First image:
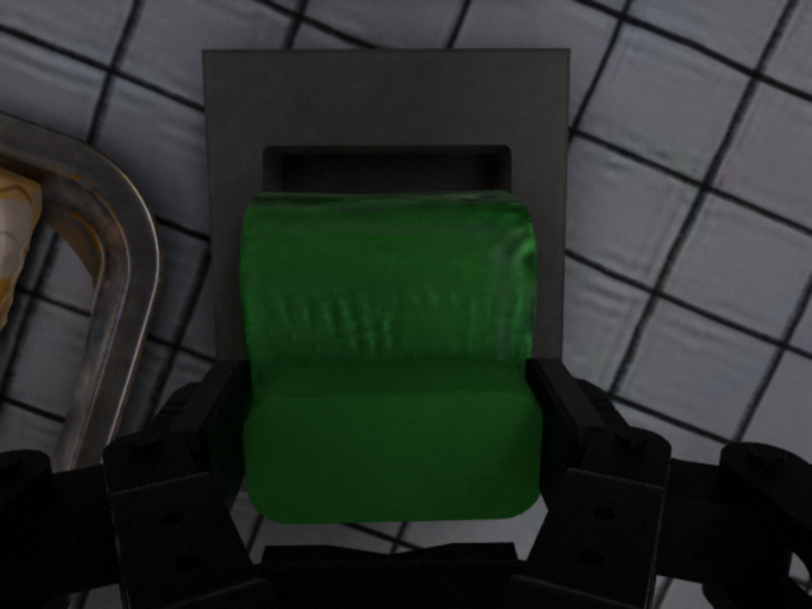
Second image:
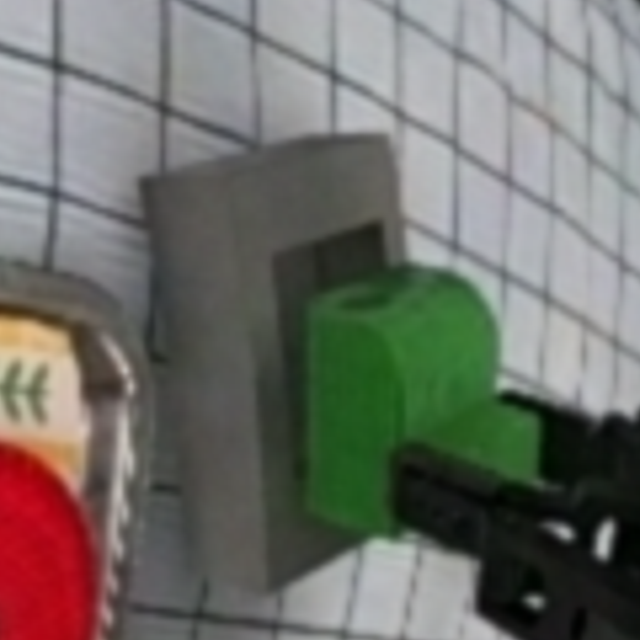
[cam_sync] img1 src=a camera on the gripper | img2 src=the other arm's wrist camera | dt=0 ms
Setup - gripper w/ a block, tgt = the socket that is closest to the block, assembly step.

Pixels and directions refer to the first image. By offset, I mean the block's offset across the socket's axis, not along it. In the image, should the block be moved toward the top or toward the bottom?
Top

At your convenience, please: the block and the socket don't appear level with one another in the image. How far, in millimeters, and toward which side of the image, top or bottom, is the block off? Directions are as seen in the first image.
Toward the bottom, 10 mm

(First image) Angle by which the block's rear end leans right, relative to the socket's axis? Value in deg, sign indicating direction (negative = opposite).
1

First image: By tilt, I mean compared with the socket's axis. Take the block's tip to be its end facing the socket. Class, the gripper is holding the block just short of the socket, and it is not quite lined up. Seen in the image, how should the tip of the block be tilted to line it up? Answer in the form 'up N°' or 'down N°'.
down 7°

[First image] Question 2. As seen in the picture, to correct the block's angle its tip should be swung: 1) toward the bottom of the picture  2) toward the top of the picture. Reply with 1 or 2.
1

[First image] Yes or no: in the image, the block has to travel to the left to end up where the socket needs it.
No

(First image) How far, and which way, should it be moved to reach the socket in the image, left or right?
1 mm right

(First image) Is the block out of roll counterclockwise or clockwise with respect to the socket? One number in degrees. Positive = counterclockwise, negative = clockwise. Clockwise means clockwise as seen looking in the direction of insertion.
0
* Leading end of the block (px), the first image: (385, 309)
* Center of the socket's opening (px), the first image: (387, 268)
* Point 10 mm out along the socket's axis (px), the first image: (387, 272)
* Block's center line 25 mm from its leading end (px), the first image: (385, 339)
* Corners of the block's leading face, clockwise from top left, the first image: (257, 191), (508, 189), (500, 416), (271, 420)
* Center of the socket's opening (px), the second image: (342, 346)
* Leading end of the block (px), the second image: (359, 383)
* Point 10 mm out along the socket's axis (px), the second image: (366, 349)
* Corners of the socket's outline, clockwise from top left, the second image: (269, 254), (382, 217), (402, 428), (292, 482)
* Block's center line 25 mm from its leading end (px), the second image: (421, 403)
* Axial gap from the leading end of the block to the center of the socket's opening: 6 mm
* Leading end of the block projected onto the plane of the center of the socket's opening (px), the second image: (344, 381)
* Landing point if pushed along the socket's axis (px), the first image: (385, 306)
